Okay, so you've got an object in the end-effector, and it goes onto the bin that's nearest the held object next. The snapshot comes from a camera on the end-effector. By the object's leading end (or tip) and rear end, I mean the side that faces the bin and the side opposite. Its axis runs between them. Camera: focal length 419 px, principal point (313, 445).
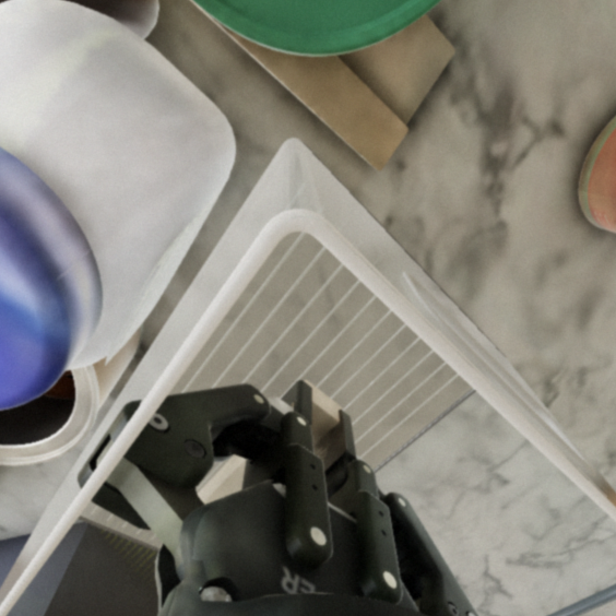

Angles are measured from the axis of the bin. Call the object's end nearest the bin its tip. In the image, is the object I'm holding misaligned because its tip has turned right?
Yes
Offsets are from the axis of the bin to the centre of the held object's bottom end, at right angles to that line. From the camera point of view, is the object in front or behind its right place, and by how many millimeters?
In front, 8 mm
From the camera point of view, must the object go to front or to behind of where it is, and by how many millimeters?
To behind, 8 mm
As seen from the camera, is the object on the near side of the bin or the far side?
near
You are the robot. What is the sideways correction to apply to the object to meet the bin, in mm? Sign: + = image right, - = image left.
-6 mm
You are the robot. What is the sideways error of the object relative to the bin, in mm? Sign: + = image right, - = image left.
+6 mm
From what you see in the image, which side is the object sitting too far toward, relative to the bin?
The right
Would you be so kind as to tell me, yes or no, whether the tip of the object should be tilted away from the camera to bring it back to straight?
No
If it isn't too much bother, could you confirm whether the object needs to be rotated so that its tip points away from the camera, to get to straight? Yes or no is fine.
No
